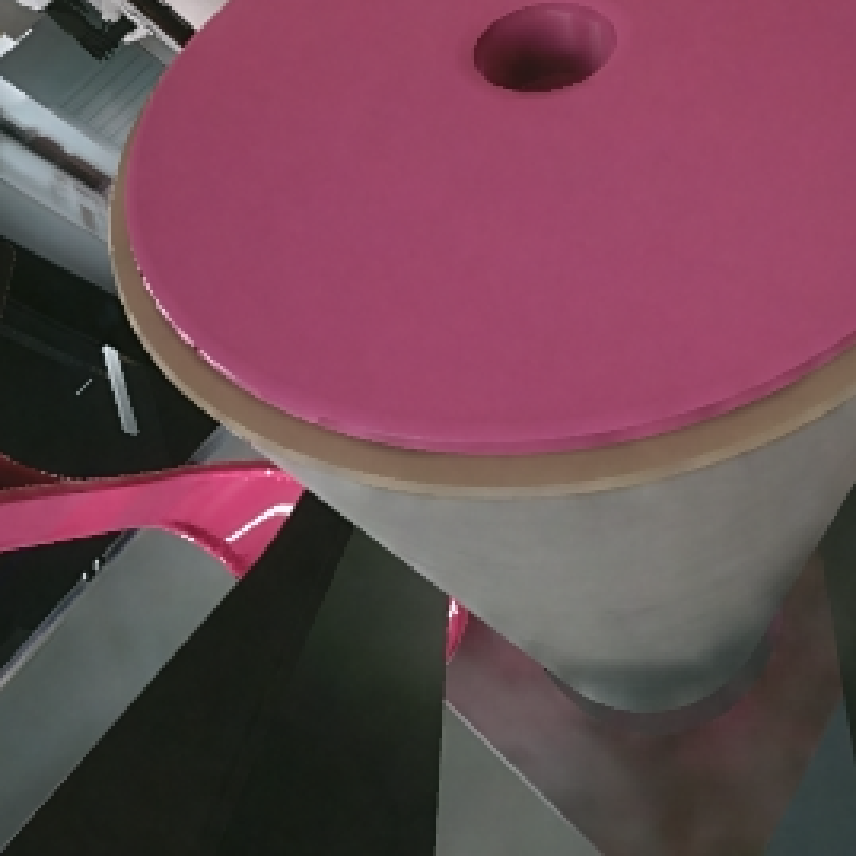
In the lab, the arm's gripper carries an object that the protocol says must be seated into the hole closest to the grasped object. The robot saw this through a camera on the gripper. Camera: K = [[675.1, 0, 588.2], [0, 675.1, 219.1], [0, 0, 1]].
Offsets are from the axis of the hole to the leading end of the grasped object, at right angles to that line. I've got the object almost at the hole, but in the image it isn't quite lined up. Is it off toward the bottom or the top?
top
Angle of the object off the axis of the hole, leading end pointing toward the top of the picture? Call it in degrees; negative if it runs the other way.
-16.6
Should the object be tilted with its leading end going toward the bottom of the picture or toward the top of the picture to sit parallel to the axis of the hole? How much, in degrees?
up, 16.6°
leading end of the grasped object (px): [640, 550]
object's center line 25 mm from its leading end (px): [631, 503]
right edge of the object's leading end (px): [774, 553]
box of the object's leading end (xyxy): [510, 424, 775, 711]
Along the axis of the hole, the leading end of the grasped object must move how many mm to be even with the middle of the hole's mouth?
Unclear when looking along the axis: about 0 to 10 mm. A look from the side would settle it.
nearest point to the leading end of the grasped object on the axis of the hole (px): [643, 576]
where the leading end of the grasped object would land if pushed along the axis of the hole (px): [643, 547]
